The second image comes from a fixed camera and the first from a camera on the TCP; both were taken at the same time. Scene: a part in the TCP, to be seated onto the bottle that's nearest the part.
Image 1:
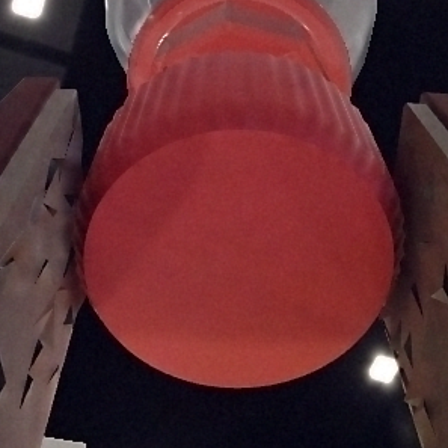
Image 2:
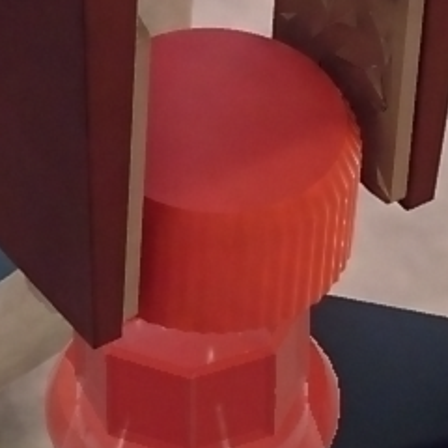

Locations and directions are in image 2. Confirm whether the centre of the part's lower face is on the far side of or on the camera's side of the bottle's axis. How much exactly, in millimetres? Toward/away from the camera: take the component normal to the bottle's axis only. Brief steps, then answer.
Image 2: leading end at [208, 228], bottle at [191, 294]
Image 1: leading end at [237, 188], bottle at [238, 122]
Let g be the gap along the axis, d the offset away from image 2's camera, and s the offset to the right in image 2
s ≈ 1.9 mm
In image 2 it looks 6.8 mm out along the axis: 0.71 g + 0.7 d = 6.8
In image 1 it looks 6.9 mm out along the axis: 0.34 g - 0.77 d + 0.55 s = 6.9
Solving: g = 11.9 mm, d = -2.4 mm
Answer: Camera's side, 2.4 mm
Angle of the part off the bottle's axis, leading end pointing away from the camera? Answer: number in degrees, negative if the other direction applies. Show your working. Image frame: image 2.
If it were straight, the part would be seen about 46° from end-on
It's seen about 45° from end-on
Its tail end leans 46 - 45 = 1° towards the camera, so its leading end points away from the camera
Answer: 1
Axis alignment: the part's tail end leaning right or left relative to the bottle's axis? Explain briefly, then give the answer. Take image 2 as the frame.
Leading end at [208, 228]
10 mm back along its center line: [212, 160]
If it were straight, that would be at [208, 158]
The difference has a component of 4.6 px right
At about 9.73 px/mm, that's 4.6 / 9.73 = 0.5 mm
Its tail end leans asin(0.5 / 10) = 3° that way, so its leading end points left
Answer: Right
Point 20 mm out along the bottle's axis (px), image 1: [236, 194]
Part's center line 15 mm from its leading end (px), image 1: [238, 268]
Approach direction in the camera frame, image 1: [0.09, -0.40, 0.91]
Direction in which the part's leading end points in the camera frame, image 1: [0.07, -0.44, 0.90]
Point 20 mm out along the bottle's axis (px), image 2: [189, 156]
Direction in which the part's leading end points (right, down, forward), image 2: [-0.08, 0.68, 0.73]
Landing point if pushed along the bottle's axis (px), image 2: [209, 310]
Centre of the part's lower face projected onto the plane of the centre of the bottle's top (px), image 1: [238, 146]
